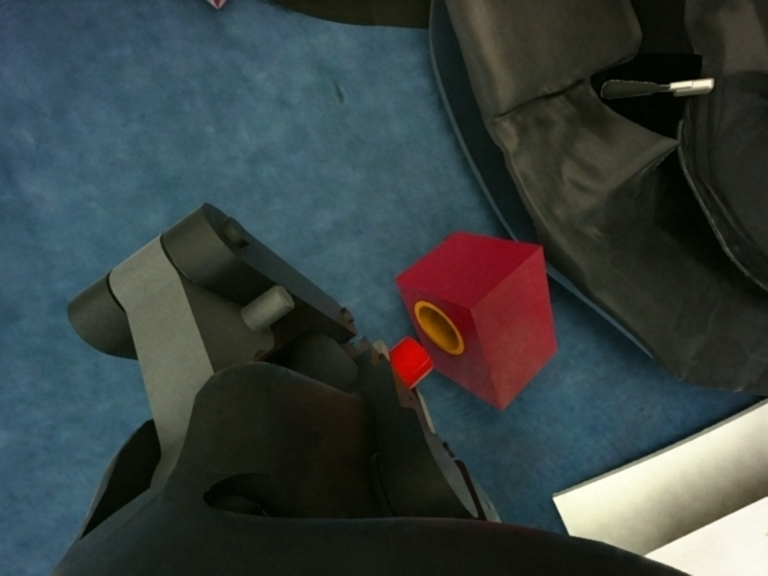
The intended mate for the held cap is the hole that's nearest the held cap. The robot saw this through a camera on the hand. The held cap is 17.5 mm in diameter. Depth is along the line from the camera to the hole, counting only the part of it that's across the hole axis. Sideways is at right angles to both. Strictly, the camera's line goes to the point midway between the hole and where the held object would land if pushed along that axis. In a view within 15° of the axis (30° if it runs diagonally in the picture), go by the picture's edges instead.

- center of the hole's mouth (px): [438, 328]
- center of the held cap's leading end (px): [419, 352]
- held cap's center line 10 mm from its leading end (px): [402, 367]
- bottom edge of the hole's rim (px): [456, 349]
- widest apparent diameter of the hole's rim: 55 px
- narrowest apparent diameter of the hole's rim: 22 px
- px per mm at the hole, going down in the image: 2.5
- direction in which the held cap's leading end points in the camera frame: [0.75, -0.57, 0.34]
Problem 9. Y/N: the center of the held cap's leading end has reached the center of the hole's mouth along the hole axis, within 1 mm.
no
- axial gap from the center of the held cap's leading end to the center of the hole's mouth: 9.7 mm
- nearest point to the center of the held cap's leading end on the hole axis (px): [421, 342]
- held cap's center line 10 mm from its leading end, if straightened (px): [402, 367]
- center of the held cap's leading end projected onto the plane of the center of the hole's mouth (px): [434, 338]
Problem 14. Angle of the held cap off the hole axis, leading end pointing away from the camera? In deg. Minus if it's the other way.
-1
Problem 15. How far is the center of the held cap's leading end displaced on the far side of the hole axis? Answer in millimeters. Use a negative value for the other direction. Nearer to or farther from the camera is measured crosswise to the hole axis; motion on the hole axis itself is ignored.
10.5
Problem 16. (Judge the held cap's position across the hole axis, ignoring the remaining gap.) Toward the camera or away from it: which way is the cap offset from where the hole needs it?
Away
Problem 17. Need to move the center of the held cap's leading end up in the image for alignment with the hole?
yes
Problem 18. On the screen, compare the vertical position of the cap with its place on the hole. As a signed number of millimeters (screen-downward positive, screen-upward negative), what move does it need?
-2.4 mm
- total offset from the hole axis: 10.7 mm
